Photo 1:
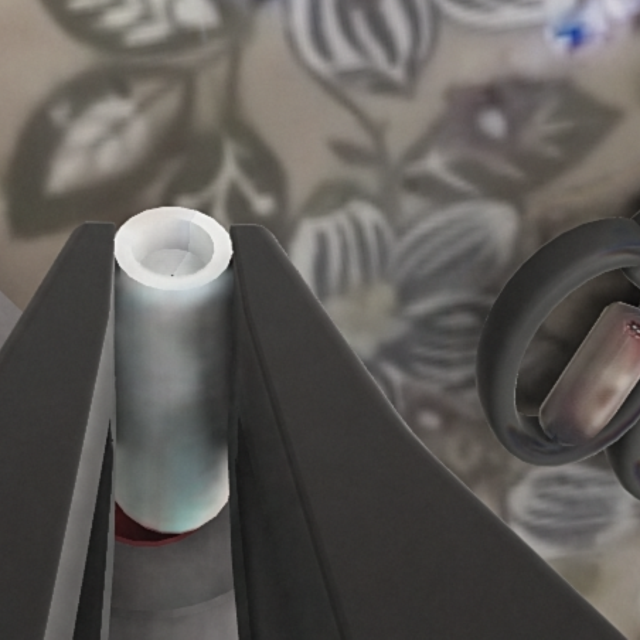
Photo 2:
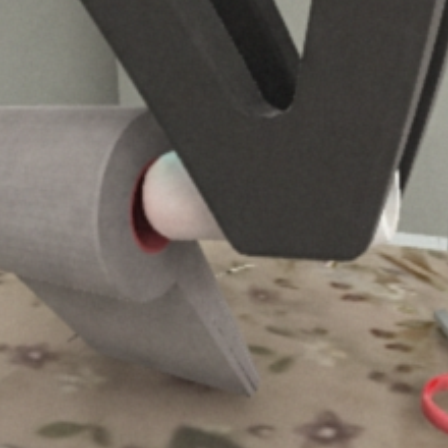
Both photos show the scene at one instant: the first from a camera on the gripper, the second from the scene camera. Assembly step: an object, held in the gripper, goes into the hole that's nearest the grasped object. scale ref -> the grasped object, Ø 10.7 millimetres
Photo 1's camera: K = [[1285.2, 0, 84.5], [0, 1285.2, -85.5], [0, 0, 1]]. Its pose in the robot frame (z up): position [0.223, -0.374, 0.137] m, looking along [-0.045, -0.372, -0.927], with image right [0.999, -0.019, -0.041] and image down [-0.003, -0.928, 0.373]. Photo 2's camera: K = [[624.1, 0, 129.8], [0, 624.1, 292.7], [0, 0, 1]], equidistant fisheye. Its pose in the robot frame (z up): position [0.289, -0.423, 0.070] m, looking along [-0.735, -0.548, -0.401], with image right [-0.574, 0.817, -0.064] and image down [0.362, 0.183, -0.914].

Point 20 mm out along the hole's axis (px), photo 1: (145, 309)
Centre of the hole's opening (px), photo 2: (157, 205)
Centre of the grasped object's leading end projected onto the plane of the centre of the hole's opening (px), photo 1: (169, 507)
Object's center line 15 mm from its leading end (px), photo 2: (275, 194)
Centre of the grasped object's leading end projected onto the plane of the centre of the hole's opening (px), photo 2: (148, 194)
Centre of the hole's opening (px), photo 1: (145, 488)
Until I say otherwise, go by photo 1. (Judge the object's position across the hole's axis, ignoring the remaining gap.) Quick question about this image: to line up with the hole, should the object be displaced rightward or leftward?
It should be displaced leftward.
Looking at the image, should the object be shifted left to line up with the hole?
Yes
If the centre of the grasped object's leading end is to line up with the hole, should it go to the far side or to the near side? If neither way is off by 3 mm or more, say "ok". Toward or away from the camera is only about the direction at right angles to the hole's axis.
ok
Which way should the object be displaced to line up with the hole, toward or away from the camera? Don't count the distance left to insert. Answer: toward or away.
away
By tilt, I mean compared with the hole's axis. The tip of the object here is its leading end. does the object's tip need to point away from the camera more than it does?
no
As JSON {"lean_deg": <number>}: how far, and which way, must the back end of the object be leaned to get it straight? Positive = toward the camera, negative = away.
{"lean_deg": -6.9}
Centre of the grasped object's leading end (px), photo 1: (169, 487)
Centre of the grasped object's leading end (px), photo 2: (164, 196)
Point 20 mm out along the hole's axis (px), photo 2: (303, 226)
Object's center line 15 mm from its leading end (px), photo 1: (171, 367)
